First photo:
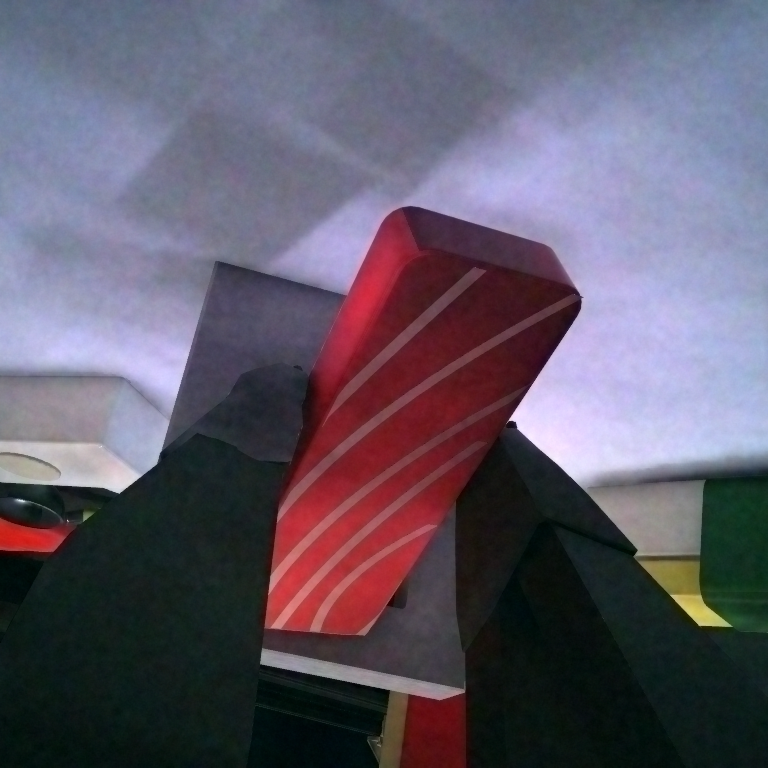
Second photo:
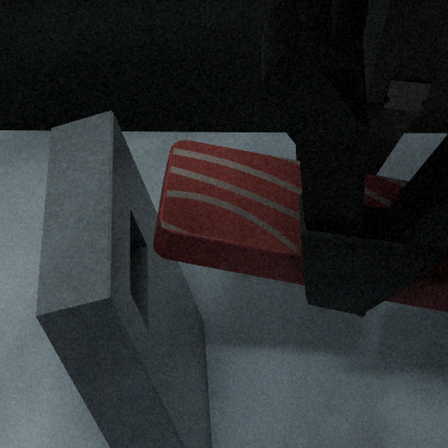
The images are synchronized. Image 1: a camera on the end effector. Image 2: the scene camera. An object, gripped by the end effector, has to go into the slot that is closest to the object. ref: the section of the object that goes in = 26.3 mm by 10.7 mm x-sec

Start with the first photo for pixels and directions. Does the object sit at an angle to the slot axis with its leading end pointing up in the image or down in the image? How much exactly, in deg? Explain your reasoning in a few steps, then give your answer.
Leading end at (291, 605)
50 mm back along its center line: (412, 392)
If it were straight, that would be at (356, 530)
The difference has a component of 158.6 px up in the image
At about 7.18 px/mm, that's 158.6 / 7.18 = 22.1 mm
Its tail end leans asin(22.1 / 50) = 26° that way, so its leading end points down in the image
=> down, 26°
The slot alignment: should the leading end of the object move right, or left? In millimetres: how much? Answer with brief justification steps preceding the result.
Leading end at (291, 605), slot at (338, 560)
Gap along the axis ≈ 9.3 mm
Pushed straight in, it lands at (283, 615)
Its miss has a component of 52.8 px left
Scale that way ≈ 5.4 px/mm
Offset = 52.8 / 5.4 = 9.8 mm
=> right, 9.8 mm
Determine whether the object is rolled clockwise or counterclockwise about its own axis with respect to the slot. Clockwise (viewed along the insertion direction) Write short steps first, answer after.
Across its leading end, its midline runs from (220, 599) to (358, 612)
Matched to the slot, that would run from (221, 587) to (359, 624)
So it's rolled about 12° counterclockwise
=> counterclockwise
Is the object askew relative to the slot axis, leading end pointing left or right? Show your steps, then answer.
Leading end at (291, 605)
50 mm back along its center line: (412, 392)
If it were straight, that would be at (356, 530)
The difference has a component of 68.3 px right
At about 7.39 px/mm, that's 68.3 / 7.39 = 9.2 mm
Its tail end leans asin(9.2 / 50) = 11° that way, so its leading end points left
=> left
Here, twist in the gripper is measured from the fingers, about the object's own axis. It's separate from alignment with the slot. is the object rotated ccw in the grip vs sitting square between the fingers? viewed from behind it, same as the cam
yes
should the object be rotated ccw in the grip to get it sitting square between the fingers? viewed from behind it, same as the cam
no
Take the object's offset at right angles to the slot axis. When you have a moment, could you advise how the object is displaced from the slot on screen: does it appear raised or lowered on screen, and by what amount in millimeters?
Lowered, 10.5 mm
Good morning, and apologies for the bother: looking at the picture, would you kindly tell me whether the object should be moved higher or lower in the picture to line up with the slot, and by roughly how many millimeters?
Higher, by 10.5 mm
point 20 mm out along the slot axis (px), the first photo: (362, 533)
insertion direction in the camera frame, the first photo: [-0.25, 0.40, 0.88]
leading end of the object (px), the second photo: (161, 196)
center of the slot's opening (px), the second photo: (139, 268)
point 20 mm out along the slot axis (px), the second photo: (225, 246)
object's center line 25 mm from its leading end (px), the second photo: (273, 217)
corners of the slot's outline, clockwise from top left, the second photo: (130, 208), (147, 246), (148, 331), (130, 292)
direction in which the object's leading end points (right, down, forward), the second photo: [-0.98, -0.19, 0.04]
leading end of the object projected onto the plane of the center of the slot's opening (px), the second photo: (121, 207)
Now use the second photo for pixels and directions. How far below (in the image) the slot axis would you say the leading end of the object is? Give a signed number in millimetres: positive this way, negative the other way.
-14.3
